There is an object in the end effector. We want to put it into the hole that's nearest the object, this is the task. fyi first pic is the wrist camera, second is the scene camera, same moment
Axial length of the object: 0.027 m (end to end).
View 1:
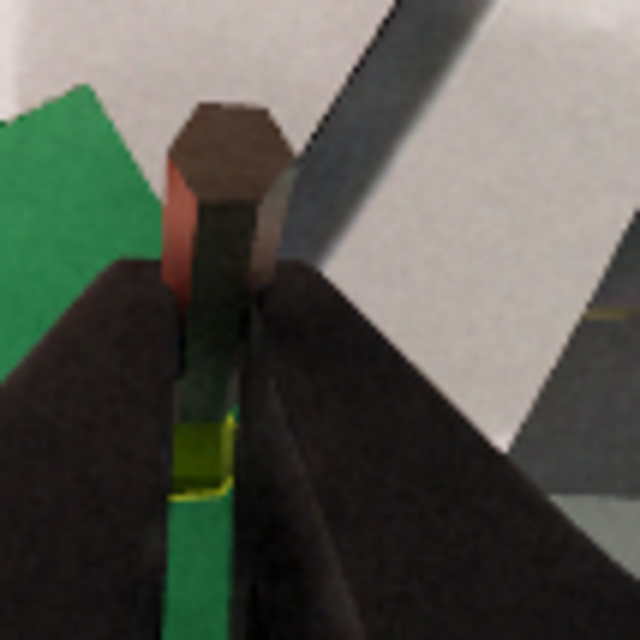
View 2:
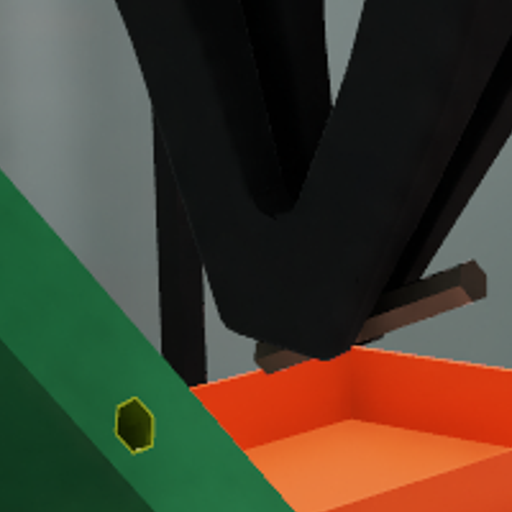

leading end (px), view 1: (201, 387)
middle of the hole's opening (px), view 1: (195, 452)
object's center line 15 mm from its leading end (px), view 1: (216, 278)
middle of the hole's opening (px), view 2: (135, 426)
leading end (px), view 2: (267, 356)
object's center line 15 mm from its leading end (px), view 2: (377, 317)
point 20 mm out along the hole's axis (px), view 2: (268, 378)
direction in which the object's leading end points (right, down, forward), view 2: [-0.62, 0.25, 0.74]
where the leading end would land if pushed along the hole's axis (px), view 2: (127, 407)
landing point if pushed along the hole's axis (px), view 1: (197, 486)
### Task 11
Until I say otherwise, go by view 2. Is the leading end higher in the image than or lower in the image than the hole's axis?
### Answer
higher
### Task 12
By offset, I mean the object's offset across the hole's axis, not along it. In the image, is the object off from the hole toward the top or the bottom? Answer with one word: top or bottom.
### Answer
top
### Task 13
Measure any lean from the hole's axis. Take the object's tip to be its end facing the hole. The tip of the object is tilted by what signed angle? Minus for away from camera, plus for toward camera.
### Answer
-2°
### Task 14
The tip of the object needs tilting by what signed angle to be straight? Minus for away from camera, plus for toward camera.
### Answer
+2°
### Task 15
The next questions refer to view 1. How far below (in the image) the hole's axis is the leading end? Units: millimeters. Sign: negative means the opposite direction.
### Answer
2.3
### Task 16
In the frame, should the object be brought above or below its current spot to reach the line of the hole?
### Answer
Above
